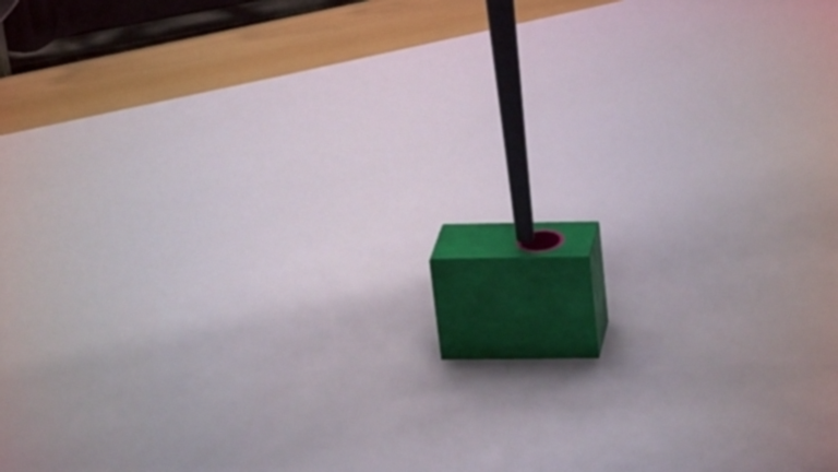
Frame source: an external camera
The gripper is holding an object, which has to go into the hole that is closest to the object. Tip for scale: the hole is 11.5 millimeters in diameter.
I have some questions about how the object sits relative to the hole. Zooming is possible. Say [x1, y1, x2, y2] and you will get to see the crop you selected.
[470, 140, 600, 270]
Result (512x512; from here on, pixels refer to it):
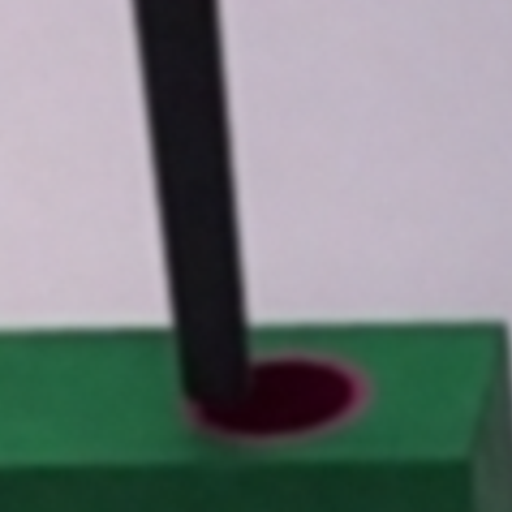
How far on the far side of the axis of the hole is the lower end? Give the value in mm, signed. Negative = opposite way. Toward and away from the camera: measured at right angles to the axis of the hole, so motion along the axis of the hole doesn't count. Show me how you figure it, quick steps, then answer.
Lower end at (217, 397), hole at (276, 397)
Gap along the axis ≈ 1.7 mm
Pushed straight in, it lands at (220, 418)
Its miss has a component of 15.1 px toward the camera
Scale that way ≈ 6.22 px/mm
Offset = 15.1 / 6.22 = 2.4 mm
Answer: -2.4
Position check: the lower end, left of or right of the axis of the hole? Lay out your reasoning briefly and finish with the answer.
Lower end at (217, 397), hole at (276, 397)
Gap along the axis ≈ 1.7 mm
Pushed straight in, it lands at (220, 418)
Its miss has a component of 57.9 px left
Scale that way ≈ 13.7 px/mm
Offset = 57.9 / 13.7 = 4.2 mm
Answer: Left
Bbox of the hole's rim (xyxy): [197, 361, 354, 434]
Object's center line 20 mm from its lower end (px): (191, 153)
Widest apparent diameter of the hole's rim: 157 px
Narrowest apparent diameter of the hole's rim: 71 px
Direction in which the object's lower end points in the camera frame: [0.11, 0.88, 0.46]
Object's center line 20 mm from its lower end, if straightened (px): (192, 151)
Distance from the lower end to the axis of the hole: 4.9 mm
